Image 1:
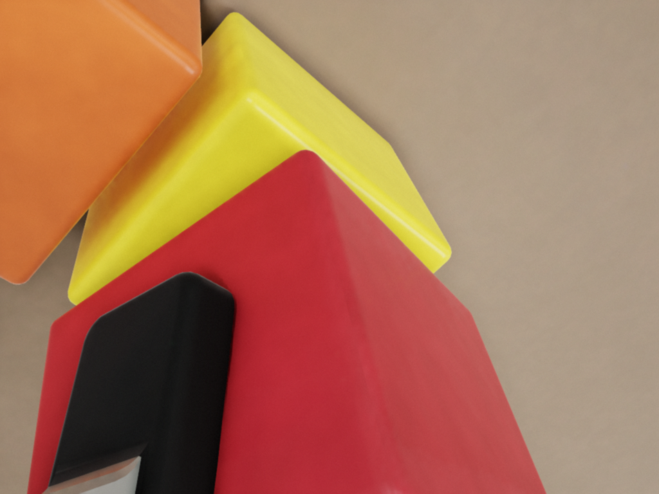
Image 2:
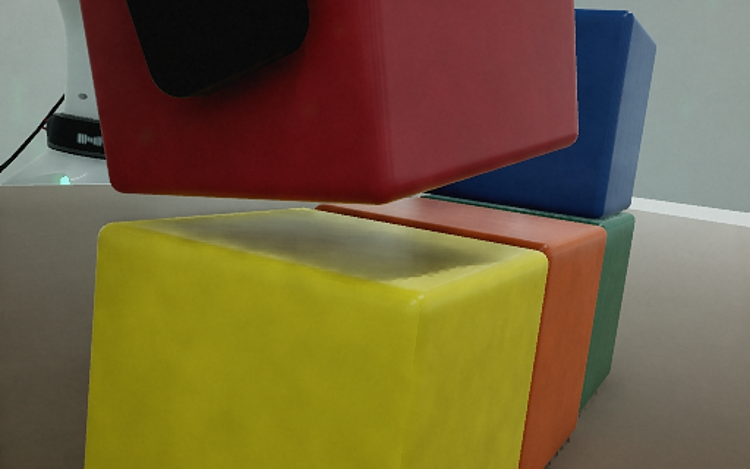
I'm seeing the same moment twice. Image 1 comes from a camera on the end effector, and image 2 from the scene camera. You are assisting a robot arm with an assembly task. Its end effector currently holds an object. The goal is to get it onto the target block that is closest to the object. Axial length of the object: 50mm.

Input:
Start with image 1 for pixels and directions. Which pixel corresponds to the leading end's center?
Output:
(275, 314)
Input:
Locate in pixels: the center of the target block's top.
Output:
(267, 279)
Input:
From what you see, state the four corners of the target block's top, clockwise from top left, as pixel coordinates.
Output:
(250, 87), (458, 256), (280, 418), (61, 303)
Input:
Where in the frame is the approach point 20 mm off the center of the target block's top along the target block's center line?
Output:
(279, 354)
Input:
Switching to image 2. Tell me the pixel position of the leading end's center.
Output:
(352, 169)
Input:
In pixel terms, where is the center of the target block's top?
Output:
(344, 237)
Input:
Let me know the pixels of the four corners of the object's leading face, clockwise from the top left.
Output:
(106, 195), (335, 149), (582, 145), (384, 209)
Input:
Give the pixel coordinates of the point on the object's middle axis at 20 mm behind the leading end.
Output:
(338, 28)
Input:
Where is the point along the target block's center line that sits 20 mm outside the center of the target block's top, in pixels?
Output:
(358, 101)
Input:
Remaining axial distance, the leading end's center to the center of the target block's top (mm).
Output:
10.1 mm
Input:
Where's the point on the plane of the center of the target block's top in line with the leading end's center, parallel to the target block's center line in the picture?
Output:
(344, 237)
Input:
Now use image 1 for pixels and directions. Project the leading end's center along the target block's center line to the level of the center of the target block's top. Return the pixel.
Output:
(269, 278)
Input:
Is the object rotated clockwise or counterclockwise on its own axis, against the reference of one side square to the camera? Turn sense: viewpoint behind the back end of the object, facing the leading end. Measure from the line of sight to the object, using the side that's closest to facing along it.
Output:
Counterclockwise
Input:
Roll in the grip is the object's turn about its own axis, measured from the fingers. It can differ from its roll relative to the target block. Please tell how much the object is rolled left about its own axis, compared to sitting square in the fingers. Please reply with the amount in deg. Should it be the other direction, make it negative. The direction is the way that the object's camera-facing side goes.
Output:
-6
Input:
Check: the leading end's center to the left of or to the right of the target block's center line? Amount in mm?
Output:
Right, 0.3 mm
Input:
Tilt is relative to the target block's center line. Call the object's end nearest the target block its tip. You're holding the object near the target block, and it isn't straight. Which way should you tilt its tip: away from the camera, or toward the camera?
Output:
away
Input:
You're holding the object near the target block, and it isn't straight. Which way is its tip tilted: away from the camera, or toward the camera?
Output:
toward
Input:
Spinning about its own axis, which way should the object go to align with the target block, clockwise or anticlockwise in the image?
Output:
It should go anticlockwise.
